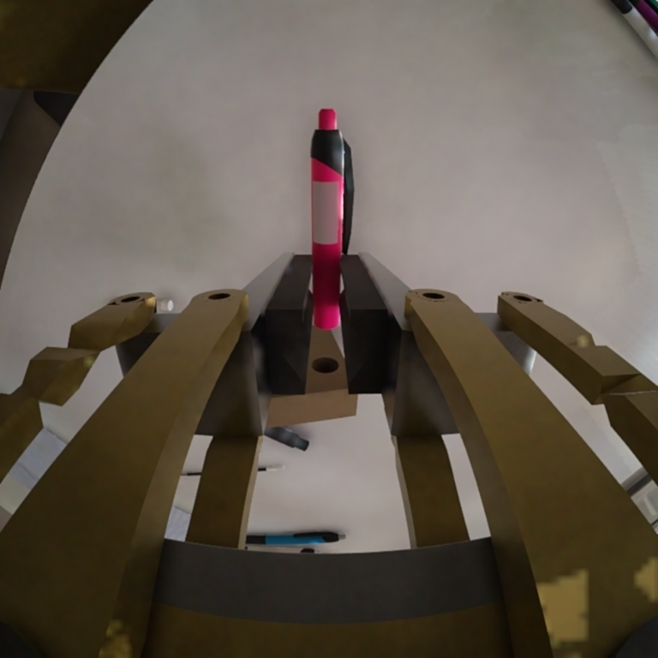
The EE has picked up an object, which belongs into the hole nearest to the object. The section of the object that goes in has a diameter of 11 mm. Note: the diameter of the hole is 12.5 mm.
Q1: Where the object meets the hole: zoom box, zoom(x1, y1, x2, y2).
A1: zoom(230, 240, 440, 450)
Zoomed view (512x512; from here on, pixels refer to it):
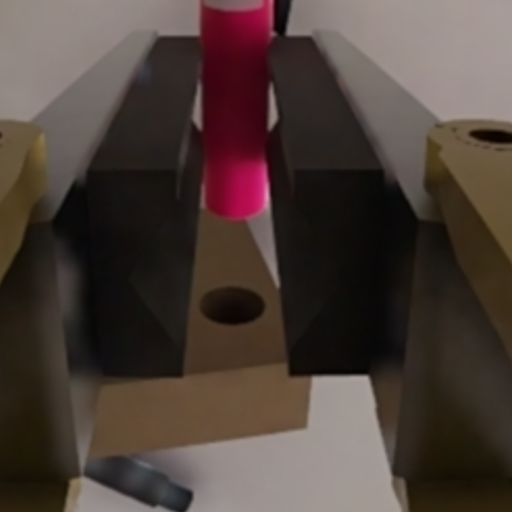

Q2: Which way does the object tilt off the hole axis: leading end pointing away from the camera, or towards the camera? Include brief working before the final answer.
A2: Leading end at (235,200)
30 mm back along its center line: (235,38)
If it were straight, that would be at (238,31)
The difference has a component of 6.5 px towards the camera
At about 1.83 px/mm, that's 6.5 / 1.83 = 3.6 mm
Its back end leans asin(3.6 / 30) = 7° that way, so its leading end points away from the camera
So: away

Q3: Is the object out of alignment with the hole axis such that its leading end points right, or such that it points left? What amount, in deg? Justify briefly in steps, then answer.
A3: Leading end at (235,200)
30 mm back along its center line: (235,38)
If it were straight, that would be at (238,31)
The difference has a component of 2.8 px left
At about 6.44 px/mm, that's 2.8 / 6.44 = 0.4 mm
Its back end leans asin(0.4 / 30) = 1° that way, so its leading end points right
So: 1° right

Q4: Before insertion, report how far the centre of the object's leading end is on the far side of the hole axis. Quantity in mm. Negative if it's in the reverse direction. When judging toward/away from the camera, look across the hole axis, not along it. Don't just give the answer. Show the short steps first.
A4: Leading end at (235,200), hole at (232,305)
Gap along the axis ≈ 22.3 mm
Pushed straight in, it lands at (233,306)
Its miss has a component of 0.9 px towards the camera
Scale that way ≈ 3.11 px/mm
Offset = 0.9 / 3.11 = 0.3 mm
So: -0.3

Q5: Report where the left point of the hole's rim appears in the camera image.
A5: (198,304)

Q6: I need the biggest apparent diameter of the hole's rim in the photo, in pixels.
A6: 67

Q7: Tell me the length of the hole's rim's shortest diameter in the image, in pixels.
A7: 39

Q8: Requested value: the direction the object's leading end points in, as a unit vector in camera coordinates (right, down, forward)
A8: [-0.01, 0.81, 0.59]

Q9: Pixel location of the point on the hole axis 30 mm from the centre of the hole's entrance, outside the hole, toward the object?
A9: (234,158)

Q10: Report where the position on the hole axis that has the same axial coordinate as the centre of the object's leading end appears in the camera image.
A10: (234,199)
